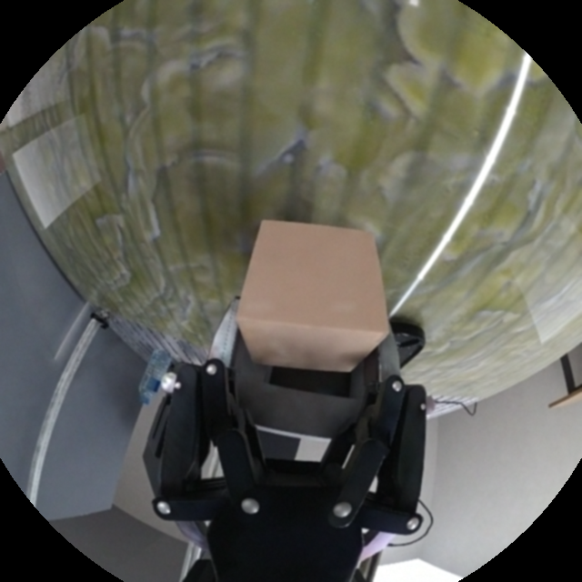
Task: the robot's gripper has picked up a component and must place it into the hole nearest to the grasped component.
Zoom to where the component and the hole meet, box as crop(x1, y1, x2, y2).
crop(190, 170, 460, 440)
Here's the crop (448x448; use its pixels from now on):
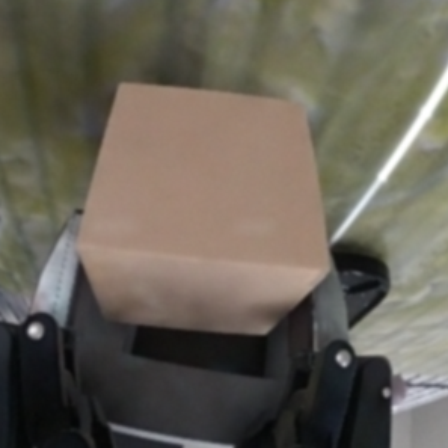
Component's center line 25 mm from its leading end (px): [197, 226]
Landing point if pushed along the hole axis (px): [190, 263]
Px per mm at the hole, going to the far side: 2.3

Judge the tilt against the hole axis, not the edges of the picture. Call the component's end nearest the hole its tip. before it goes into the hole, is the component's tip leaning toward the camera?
no
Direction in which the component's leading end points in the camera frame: [-0.04, 0.56, 0.83]
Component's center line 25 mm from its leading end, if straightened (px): [198, 222]

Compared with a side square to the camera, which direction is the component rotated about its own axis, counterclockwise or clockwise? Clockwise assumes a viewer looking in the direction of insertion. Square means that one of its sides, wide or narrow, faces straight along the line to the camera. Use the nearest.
Counterclockwise

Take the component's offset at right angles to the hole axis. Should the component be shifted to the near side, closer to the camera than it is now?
Yes

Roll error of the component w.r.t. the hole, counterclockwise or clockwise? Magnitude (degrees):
6° counterclockwise

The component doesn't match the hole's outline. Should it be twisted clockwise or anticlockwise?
clockwise
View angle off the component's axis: 26°
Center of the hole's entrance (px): [217, 295]
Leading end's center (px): [191, 258]

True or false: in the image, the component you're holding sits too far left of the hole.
True

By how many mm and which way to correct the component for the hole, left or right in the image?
14.3 mm right
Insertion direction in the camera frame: [-0.05, 0.62, 0.78]
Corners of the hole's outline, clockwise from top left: [156, 219], [293, 244], [288, 381], [120, 352]
